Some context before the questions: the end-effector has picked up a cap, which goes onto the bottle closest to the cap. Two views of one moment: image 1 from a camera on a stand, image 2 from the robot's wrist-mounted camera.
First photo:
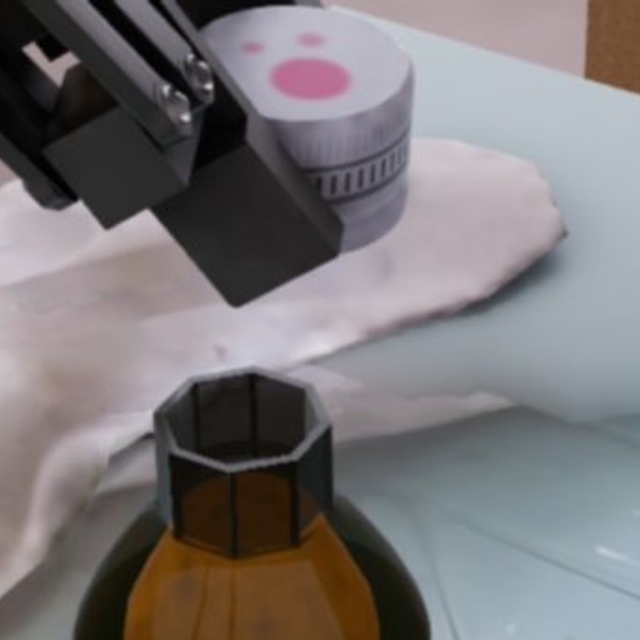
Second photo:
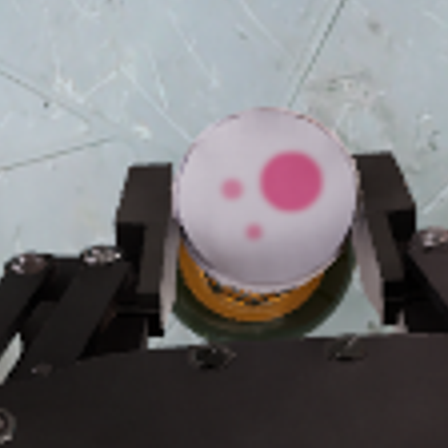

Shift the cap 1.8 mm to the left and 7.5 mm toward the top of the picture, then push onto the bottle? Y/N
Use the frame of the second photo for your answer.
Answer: No. That move goes the wrong way. Swing the cap's tail end 4.1 degrees toward the bottom of the picture, pivoting on its leading end. Move the cap 1.8 mm to the left and 7.5 mm toward the bottom of the picture. Then push it straight on.
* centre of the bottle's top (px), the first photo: (240, 417)
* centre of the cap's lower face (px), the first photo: (288, 191)
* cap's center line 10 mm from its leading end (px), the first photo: (292, 122)
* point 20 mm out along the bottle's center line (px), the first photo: (235, 291)
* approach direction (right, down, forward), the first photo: [0.03, 0.80, 0.60]
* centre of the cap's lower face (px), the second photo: (263, 209)
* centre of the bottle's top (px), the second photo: (253, 251)
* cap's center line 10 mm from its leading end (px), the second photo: (265, 202)
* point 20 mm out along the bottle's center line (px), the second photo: (253, 252)
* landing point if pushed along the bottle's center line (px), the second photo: (261, 215)
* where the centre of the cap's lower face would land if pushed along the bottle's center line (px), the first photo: (295, 429)
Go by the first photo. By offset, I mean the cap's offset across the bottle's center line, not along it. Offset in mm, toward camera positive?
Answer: 2.9 mm
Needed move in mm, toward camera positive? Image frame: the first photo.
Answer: -2.9 mm
